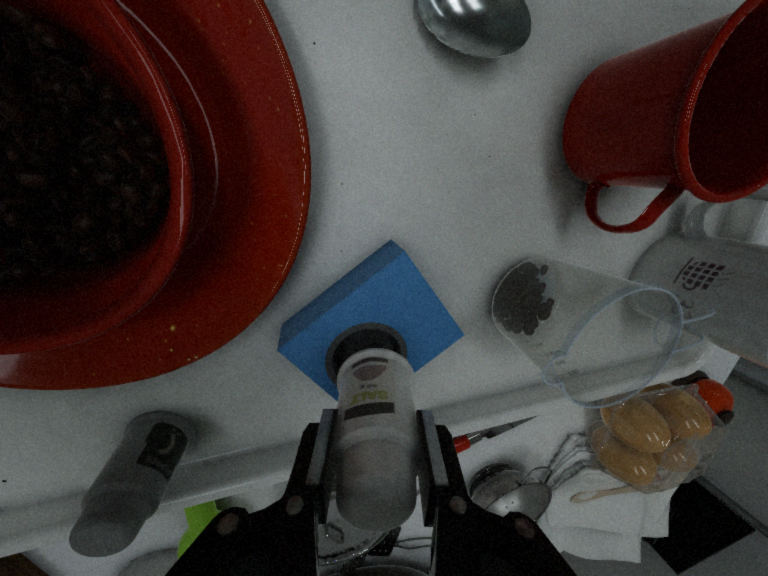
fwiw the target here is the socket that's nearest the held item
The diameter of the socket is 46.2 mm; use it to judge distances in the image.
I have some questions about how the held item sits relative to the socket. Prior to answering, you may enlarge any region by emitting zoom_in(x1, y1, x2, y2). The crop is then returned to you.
zoom_in(210, 250, 530, 570)
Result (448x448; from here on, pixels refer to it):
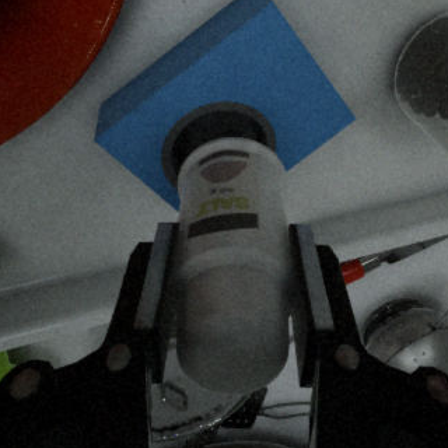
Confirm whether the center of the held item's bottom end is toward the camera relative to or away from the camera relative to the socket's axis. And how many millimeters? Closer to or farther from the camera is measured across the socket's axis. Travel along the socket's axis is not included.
4 mm toward
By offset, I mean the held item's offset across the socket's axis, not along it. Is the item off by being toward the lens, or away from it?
Toward the lens, 4 mm.
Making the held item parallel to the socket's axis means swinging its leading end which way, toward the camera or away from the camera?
toward
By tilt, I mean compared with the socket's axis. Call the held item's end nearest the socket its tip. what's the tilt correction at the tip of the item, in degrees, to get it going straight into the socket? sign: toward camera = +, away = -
+3°
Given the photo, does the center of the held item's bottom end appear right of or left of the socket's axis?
right
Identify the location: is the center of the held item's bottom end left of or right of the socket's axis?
right
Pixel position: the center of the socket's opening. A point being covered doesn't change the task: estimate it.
(220, 153)
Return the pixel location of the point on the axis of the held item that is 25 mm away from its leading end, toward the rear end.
(232, 228)
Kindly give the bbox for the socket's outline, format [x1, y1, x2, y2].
[170, 110, 267, 193]
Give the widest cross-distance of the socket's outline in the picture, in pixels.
98
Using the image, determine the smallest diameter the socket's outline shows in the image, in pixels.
80
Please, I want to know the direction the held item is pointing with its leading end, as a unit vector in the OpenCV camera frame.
[-0.03, -0.36, 0.93]
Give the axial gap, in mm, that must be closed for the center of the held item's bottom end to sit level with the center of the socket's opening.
27 mm
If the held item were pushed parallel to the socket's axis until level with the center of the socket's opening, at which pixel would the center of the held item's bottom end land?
(221, 145)
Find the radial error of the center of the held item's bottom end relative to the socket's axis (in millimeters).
4
